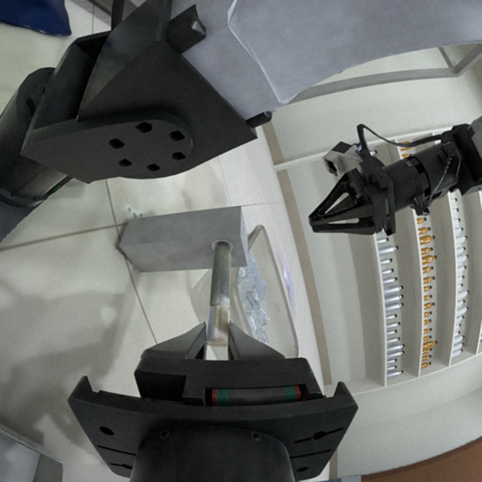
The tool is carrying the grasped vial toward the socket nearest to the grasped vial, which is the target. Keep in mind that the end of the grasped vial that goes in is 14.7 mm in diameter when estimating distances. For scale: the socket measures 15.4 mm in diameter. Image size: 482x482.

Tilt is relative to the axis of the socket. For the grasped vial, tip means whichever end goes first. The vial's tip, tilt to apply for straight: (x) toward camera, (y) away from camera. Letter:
x
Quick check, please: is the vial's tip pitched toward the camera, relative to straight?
No
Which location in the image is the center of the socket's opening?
(222, 246)
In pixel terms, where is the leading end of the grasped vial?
(222, 249)
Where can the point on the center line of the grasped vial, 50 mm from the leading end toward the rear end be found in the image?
(219, 302)
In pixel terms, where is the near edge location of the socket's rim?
(222, 241)
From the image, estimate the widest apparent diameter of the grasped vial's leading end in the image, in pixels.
17 px
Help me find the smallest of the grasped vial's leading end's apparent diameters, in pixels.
11 px
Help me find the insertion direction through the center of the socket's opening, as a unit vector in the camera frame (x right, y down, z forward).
[0.01, -0.77, 0.63]
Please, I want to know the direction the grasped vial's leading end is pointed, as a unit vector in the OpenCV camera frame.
[0.00, -0.75, 0.66]
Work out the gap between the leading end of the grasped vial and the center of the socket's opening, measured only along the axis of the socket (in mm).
5.0 mm
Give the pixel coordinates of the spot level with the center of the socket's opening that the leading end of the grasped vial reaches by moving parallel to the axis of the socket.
(222, 245)
